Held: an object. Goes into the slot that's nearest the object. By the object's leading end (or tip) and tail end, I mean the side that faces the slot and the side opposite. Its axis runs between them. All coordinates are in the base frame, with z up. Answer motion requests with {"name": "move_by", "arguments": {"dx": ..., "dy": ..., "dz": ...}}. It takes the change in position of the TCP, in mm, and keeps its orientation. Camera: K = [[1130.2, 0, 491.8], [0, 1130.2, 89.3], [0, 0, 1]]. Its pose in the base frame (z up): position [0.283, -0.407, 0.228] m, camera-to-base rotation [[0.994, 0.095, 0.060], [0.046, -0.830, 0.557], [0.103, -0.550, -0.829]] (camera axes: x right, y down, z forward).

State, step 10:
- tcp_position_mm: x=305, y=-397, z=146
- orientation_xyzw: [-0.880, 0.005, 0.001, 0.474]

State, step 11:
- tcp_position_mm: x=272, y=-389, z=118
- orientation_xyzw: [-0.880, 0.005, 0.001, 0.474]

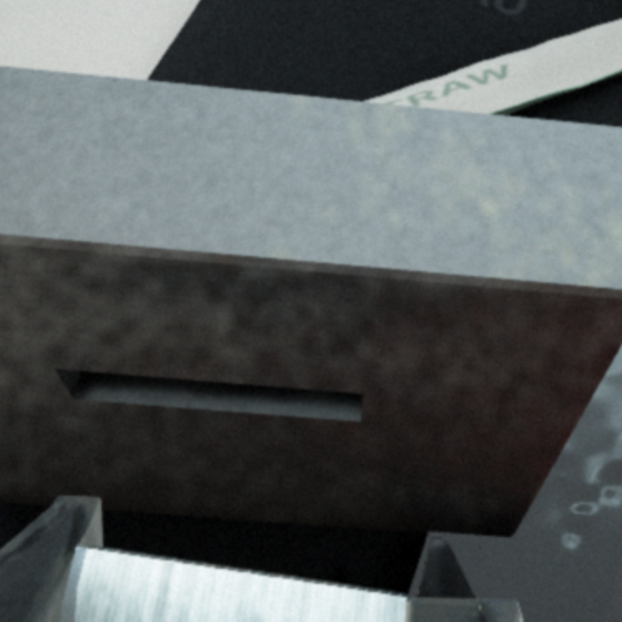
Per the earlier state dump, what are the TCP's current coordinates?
x=272, y=-389, z=118
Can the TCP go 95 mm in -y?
{"name": "move_by", "arguments": {"dx": 0, "dy": -95, "dz": 0}}
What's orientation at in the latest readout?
[-0.880, 0.005, 0.001, 0.474]
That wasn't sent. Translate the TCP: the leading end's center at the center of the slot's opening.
{"name": "move_by", "arguments": {"dx": -9, "dy": 22, "dz": -20}}
